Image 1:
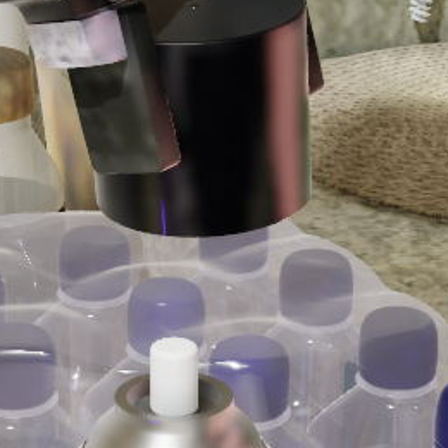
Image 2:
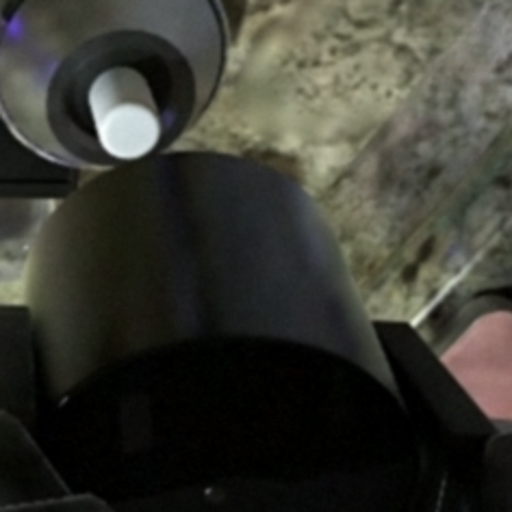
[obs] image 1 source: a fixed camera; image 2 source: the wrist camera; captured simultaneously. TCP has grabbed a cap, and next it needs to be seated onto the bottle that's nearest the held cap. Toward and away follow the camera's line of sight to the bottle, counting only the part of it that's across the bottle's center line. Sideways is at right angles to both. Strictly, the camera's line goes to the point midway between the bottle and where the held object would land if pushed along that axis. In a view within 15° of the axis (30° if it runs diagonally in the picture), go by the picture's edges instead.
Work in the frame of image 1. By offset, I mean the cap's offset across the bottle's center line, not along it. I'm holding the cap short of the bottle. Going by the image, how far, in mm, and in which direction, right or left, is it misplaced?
8 mm, right
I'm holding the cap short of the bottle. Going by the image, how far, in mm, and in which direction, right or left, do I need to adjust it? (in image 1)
8 mm, left
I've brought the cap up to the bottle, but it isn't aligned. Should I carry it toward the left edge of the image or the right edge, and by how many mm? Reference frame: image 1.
The left edge, 8 mm
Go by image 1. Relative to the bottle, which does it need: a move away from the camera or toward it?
away
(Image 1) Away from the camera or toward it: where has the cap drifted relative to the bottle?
Toward it
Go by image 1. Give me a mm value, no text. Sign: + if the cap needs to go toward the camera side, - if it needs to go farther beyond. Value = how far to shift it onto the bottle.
-2
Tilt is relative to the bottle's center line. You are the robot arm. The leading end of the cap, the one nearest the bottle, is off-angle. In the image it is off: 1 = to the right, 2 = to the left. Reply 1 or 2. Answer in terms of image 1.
1
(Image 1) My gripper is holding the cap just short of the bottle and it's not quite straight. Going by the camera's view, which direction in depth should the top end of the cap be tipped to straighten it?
Away from the camera
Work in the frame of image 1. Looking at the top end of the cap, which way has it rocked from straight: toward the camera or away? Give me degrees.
Toward the camera, 4°
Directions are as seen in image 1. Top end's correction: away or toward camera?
away
